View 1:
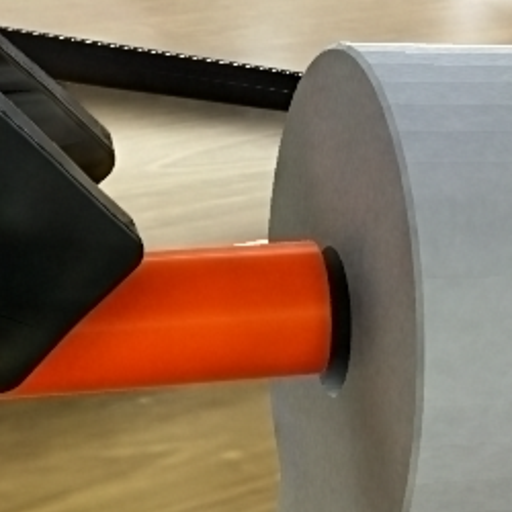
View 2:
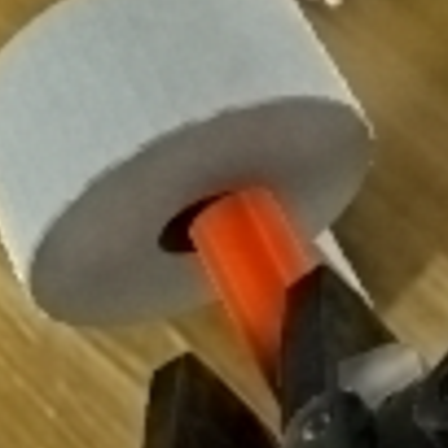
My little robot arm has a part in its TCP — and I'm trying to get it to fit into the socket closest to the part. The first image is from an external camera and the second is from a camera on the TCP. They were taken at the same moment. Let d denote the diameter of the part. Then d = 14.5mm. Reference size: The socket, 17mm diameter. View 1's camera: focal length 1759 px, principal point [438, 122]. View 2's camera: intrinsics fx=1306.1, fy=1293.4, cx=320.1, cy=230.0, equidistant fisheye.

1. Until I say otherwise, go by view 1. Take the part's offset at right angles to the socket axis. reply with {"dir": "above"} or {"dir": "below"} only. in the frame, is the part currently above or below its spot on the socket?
{"dir": "above"}
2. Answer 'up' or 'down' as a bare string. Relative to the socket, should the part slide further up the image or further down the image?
down
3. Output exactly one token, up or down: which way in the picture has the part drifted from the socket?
up
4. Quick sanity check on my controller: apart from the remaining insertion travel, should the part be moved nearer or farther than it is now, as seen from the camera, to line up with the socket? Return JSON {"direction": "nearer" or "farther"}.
{"direction": "farther"}
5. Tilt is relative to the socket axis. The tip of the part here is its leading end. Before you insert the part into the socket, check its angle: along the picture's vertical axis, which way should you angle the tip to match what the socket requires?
Down
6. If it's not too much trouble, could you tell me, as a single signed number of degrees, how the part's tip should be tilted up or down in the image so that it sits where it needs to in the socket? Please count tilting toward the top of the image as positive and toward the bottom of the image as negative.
-2°
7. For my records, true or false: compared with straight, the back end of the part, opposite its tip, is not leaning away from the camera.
False
